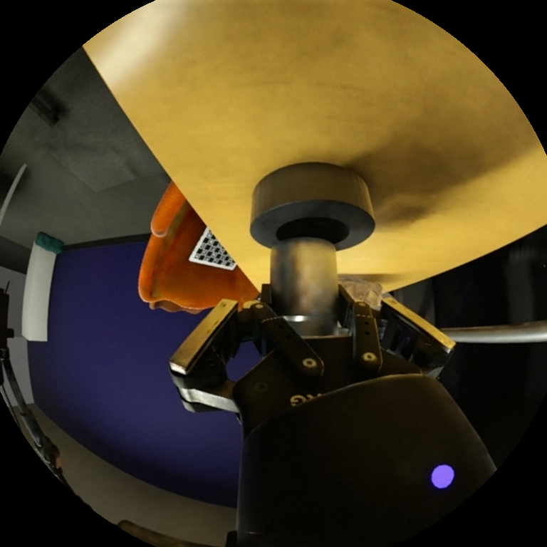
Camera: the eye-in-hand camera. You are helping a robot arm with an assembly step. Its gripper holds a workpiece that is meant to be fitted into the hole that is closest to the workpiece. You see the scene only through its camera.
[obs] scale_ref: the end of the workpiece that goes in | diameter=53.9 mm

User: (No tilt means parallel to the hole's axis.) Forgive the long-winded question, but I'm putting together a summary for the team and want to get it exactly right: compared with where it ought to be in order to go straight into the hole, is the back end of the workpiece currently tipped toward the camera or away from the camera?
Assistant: Away

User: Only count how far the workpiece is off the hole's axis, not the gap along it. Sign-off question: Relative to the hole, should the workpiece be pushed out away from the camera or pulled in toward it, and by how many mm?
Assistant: In toward the camera, 15 mm

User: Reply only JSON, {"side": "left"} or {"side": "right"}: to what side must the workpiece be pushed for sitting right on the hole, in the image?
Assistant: {"side": "right"}
